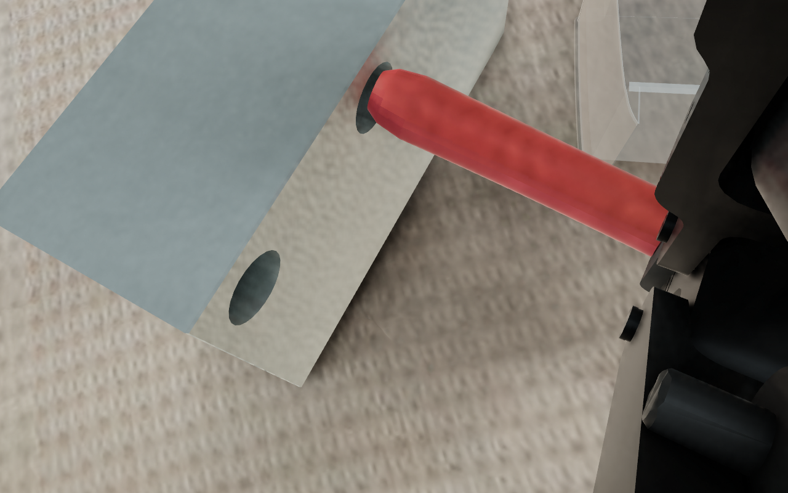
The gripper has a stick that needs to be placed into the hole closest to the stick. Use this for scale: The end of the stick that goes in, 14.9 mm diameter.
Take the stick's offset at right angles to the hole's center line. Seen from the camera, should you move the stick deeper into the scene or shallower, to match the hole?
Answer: Deeper
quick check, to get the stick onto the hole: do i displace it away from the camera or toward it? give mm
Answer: away from the camera, 6.1 mm
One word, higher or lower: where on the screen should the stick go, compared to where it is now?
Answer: lower
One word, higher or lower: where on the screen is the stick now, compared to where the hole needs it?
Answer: higher
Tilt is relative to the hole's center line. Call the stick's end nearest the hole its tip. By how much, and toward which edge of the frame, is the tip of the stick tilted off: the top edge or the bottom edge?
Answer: 3.5° toward the top edge
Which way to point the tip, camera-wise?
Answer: Away from the camera.
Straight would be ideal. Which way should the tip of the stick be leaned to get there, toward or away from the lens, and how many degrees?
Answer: Away from the lens, 11.1°
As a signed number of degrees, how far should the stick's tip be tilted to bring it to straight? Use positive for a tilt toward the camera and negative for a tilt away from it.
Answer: -11.1°
